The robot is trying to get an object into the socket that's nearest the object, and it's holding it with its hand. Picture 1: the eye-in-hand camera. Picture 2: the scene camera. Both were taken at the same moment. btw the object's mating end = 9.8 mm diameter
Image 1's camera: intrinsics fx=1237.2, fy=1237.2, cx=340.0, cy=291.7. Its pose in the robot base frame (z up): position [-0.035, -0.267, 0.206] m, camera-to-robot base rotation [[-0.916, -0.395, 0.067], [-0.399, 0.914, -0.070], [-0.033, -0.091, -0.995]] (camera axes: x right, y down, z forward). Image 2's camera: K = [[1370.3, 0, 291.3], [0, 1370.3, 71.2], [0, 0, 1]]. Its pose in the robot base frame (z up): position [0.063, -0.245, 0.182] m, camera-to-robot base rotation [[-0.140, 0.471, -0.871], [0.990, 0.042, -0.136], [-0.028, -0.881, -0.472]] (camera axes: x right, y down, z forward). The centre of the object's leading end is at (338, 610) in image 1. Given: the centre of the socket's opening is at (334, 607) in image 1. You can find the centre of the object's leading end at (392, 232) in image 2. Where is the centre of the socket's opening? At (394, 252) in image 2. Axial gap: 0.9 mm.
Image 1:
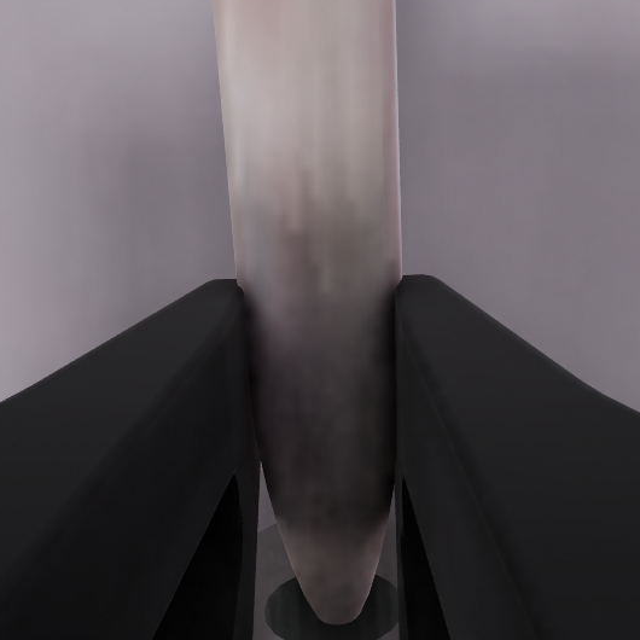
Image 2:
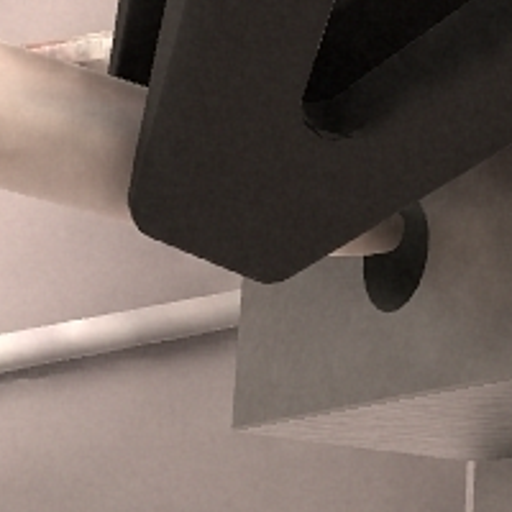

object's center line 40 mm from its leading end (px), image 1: (308, 92)
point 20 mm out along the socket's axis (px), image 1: (319, 369)
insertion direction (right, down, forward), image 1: [0.05, 0.94, 0.34]
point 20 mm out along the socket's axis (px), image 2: (193, 211)
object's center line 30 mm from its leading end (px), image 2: (86, 140)
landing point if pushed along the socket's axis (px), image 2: (401, 234)
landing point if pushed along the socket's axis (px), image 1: (338, 620)
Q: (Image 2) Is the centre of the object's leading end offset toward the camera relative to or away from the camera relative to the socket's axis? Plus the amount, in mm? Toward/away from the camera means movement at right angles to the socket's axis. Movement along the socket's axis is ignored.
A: toward, 0.5 mm
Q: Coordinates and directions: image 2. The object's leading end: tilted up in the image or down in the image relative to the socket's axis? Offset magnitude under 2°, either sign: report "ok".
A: down
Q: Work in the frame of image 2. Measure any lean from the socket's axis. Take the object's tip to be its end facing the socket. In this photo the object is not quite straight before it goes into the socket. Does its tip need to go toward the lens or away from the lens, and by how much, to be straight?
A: Toward the lens, 2°
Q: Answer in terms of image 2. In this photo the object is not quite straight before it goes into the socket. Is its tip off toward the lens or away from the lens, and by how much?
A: Away from the lens, 2°
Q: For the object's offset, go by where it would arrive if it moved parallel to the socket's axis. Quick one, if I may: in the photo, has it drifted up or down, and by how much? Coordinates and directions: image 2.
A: Up, 1.7 mm
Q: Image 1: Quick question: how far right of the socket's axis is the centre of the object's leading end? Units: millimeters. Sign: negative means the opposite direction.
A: 0.3
